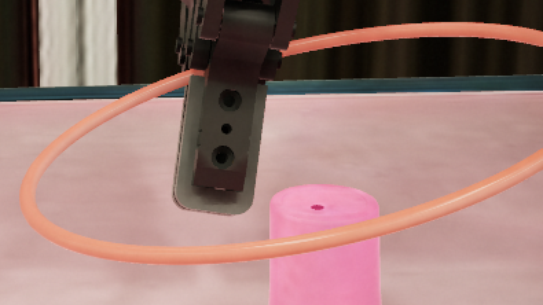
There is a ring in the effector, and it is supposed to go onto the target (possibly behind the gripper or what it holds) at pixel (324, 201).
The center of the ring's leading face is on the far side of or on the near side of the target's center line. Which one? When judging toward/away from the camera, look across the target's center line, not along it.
Near side

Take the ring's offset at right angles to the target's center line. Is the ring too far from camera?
No

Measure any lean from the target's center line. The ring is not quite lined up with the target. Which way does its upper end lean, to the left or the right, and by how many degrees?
To the left, 13°

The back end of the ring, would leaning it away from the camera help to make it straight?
Yes

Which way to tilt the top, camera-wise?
Away from the camera.
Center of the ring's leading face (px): (307, 134)
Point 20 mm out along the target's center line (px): (326, 127)
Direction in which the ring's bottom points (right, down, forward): [0.23, 0.93, 0.30]
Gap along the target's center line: 20.9 mm
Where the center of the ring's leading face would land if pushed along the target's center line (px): (305, 213)
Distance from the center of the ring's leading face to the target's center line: 10.5 mm
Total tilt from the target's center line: 13°
